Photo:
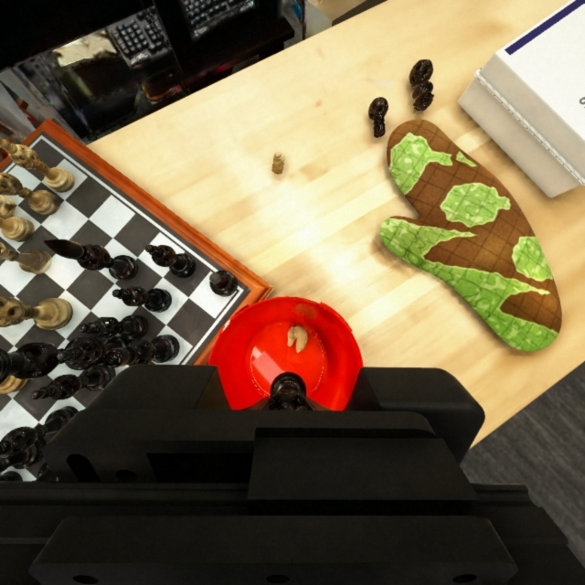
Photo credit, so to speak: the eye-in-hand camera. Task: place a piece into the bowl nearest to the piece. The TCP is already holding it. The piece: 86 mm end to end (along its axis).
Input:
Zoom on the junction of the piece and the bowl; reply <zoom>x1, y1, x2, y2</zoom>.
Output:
<zoom>60, 260, 380, 580</zoom>
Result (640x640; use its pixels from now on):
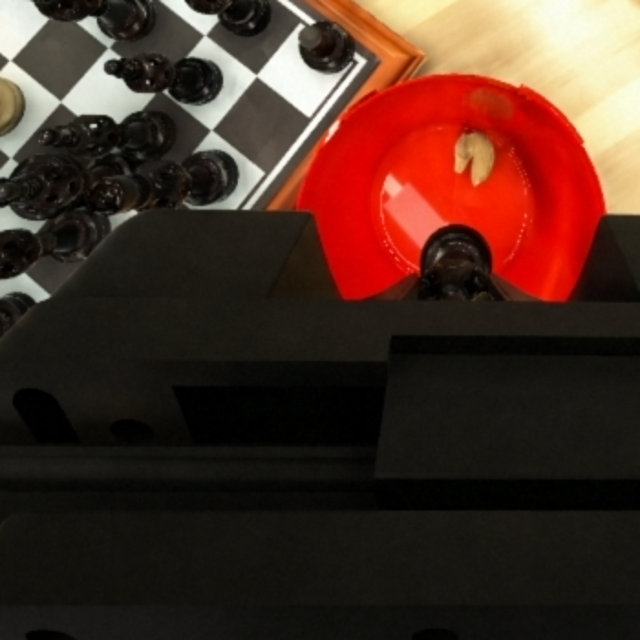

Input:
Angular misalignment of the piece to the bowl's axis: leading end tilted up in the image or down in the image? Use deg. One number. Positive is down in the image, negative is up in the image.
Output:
1

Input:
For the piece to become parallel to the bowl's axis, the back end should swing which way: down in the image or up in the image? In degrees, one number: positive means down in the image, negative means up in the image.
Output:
1

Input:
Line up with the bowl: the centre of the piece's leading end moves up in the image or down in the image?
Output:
Up

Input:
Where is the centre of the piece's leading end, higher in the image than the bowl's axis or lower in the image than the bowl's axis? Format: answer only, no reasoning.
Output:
Lower

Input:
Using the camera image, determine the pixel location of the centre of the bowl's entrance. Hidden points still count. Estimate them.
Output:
(452,229)

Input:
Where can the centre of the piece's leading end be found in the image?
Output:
(456,261)

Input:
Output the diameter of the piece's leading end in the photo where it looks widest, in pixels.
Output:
77 px

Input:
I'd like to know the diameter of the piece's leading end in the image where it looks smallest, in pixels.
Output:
72 px

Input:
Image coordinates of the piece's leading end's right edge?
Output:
(492,261)

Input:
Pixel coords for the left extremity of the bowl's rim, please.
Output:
(295,230)

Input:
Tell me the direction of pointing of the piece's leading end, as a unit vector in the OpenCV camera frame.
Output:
[-0.03, 0.16, 0.99]

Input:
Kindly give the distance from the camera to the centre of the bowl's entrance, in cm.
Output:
20.7 cm

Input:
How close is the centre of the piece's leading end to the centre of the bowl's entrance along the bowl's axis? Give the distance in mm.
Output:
Can't tell exactly from nearly end-on: about 0 to 12 mm. A side view would settle it.

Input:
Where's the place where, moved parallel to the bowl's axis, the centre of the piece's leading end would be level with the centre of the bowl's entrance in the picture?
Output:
(455,259)

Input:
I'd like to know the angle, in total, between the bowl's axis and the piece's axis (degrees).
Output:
1 degree
